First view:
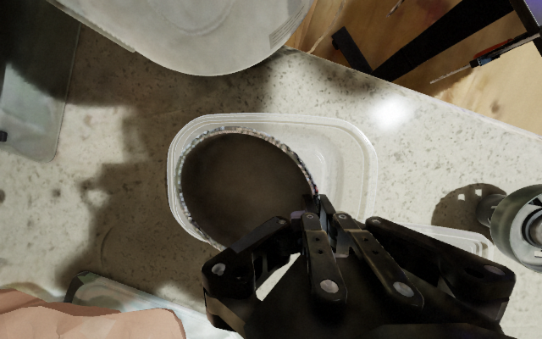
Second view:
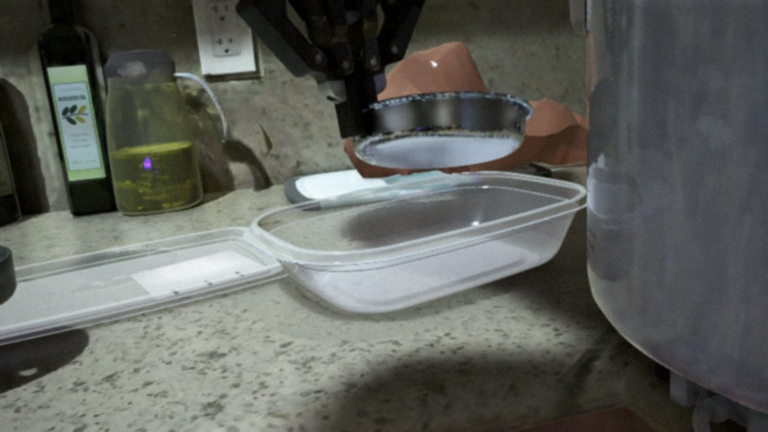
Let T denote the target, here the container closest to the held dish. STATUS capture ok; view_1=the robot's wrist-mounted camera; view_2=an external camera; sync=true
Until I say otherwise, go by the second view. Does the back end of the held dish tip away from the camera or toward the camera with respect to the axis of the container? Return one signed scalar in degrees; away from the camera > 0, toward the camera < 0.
+19
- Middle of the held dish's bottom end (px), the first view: (251, 189)
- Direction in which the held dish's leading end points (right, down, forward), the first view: [0.25, -0.38, 0.89]
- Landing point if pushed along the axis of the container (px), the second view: (441, 201)

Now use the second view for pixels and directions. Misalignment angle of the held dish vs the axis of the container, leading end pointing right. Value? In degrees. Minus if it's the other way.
0

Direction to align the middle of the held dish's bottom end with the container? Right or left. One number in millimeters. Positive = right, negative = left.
-13.6

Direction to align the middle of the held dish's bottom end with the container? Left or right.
Left
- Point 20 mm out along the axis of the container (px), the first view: (267, 189)
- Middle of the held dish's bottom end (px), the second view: (438, 156)
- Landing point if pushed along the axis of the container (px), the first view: (256, 182)
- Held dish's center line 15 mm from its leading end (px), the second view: (437, 135)
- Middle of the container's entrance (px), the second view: (422, 204)
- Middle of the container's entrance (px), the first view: (269, 184)

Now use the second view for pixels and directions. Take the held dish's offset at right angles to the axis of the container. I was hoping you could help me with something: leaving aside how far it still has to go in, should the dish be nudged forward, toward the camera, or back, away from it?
forward
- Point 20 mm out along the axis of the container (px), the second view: (420, 177)

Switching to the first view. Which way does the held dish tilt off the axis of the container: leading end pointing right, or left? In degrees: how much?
Right, 12°

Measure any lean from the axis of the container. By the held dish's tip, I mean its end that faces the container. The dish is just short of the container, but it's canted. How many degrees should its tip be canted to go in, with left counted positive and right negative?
+12°
